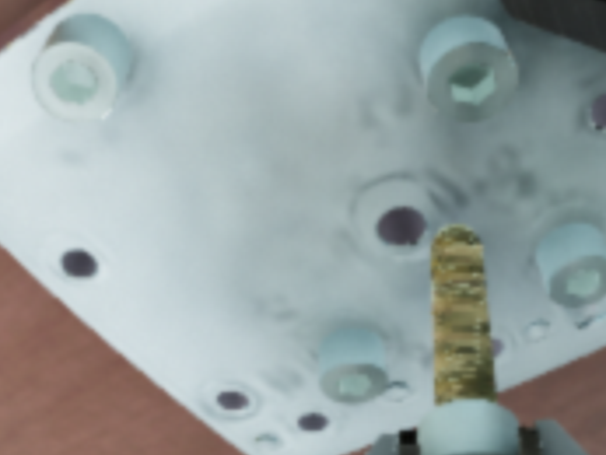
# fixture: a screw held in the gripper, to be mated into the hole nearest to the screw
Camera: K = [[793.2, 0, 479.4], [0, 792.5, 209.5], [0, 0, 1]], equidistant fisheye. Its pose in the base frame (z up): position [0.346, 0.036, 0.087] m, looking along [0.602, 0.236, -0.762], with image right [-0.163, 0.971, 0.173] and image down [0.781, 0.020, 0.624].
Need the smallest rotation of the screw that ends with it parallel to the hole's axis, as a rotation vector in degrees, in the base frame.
[-6, -1, 0]
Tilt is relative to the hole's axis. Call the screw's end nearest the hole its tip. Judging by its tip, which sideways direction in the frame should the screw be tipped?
Left
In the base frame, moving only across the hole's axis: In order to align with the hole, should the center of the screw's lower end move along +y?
no
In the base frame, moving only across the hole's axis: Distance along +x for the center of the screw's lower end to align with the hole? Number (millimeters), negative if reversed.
4.4
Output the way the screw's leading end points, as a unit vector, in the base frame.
[-0.01, 0.11, -0.99]
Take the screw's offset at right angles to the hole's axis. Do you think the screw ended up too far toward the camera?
Yes
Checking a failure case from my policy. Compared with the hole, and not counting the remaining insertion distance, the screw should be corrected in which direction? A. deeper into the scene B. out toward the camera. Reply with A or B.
A
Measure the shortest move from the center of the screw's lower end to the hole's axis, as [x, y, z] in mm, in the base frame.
[4.4, -7.2, 0.0]
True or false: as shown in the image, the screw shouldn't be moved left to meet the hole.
False
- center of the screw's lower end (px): x=456, y=238
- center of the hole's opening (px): x=402, y=227
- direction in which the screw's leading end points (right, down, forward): [-0.06, -0.63, 0.78]
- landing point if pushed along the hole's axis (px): x=449, y=207
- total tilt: 6.4°
